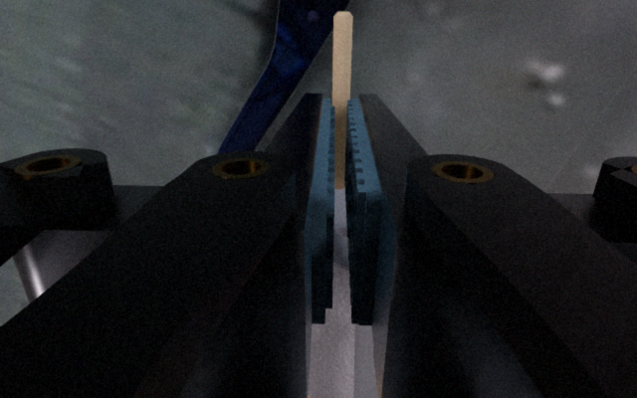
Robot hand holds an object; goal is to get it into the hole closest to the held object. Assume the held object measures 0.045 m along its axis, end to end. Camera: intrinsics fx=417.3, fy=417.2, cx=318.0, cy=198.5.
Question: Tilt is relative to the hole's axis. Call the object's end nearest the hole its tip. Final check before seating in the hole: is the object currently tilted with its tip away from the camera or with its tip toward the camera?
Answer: It is tilted with its tip 5° away from the camera.

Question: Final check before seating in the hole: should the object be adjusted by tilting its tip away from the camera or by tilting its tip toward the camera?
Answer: It should be adjusted by tilting its tip 5° toward the camera.

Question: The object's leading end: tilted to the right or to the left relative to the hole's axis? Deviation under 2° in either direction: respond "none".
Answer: none

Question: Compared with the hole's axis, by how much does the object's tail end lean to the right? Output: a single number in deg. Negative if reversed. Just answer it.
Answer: 1
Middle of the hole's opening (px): [348, 231]
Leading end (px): [338, 187]
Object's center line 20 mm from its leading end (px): [340, 117]
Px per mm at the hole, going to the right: 3.5
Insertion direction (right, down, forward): [0.02, 0.93, 0.36]
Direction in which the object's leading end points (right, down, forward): [0.00, 0.90, 0.44]
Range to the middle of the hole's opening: 12.2 cm
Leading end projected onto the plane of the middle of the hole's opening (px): [338, 231]
